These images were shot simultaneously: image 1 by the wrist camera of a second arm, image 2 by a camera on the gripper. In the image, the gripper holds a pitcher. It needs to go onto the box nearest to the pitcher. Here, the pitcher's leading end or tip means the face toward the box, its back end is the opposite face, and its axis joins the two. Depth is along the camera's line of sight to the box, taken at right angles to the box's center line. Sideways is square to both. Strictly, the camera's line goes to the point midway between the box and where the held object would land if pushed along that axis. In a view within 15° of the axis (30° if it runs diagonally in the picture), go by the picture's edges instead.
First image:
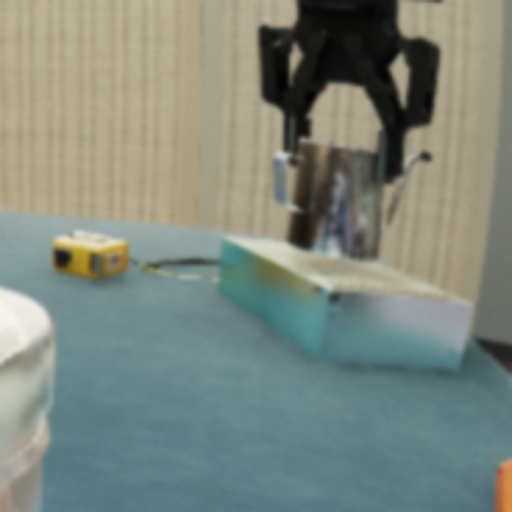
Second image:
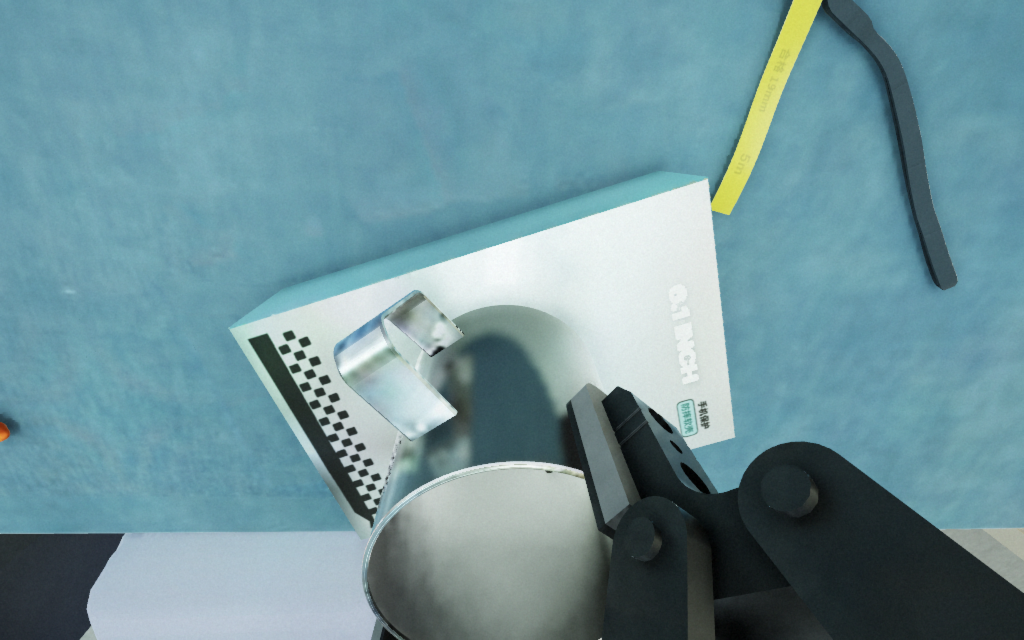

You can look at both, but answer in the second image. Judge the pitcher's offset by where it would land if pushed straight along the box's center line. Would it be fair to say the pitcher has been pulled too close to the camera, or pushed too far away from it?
pulled
